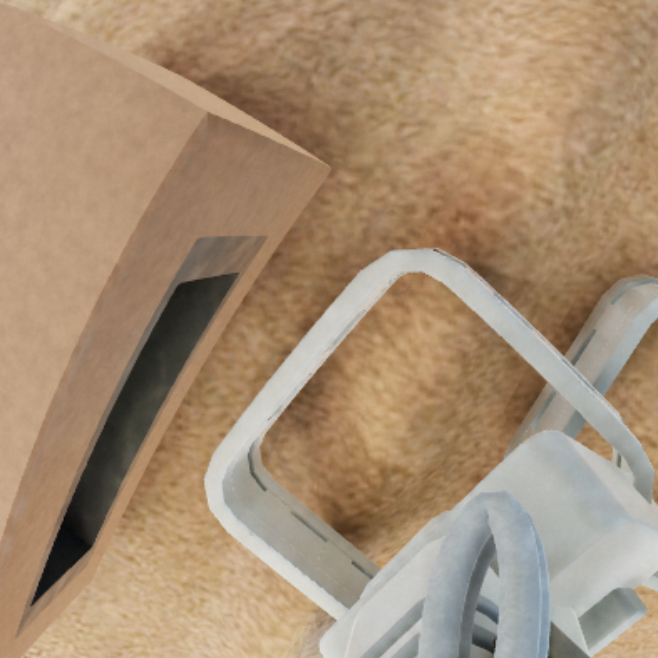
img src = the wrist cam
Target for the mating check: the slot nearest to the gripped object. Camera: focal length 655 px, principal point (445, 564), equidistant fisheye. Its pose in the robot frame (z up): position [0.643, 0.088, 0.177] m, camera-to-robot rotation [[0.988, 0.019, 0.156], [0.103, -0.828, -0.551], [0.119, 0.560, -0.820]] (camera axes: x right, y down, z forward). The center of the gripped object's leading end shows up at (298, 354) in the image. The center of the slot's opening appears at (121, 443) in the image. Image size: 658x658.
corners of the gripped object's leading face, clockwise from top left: (380, 248), (399, 247), (240, 436), (198, 472)
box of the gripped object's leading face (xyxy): [198, 247, 399, 472]
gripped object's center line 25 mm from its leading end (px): (383, 428)
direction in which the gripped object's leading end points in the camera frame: [-0.73, -0.62, -0.27]
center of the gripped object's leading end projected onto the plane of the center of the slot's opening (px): (231, 308)
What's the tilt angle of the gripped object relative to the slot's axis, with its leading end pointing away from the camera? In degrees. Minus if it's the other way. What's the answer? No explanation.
-1
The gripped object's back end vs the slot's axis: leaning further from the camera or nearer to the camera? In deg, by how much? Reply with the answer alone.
1 degree further
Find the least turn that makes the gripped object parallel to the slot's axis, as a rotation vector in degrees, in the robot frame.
[0, 1, 5]
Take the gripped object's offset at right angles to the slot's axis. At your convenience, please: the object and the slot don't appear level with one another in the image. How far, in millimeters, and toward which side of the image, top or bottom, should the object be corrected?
Toward the bottom, 36.5 mm
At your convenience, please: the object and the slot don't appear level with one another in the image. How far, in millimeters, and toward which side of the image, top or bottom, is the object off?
Toward the top, 36.5 mm
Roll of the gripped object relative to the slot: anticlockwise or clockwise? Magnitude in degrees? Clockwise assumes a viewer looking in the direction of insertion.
1 degree anticlockwise
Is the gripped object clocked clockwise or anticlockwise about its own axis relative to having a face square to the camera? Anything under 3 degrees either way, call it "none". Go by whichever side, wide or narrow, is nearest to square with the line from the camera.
anticlockwise
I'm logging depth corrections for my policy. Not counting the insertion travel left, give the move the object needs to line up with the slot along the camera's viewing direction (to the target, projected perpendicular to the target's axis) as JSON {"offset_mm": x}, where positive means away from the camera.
{"offset_mm": -10.8}
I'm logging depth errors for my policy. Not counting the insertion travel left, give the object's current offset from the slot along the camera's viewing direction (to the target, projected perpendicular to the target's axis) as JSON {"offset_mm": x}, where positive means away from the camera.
{"offset_mm": 10.8}
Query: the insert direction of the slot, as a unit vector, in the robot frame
[-0.83, 0.52, -0.20]
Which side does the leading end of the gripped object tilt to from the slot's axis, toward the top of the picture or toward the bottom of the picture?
up
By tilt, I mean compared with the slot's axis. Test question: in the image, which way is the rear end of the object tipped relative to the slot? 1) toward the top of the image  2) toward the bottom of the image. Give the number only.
2
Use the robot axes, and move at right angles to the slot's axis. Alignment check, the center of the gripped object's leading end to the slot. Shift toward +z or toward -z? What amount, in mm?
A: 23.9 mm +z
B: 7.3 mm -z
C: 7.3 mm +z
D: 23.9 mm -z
A
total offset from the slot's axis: 38.0 mm
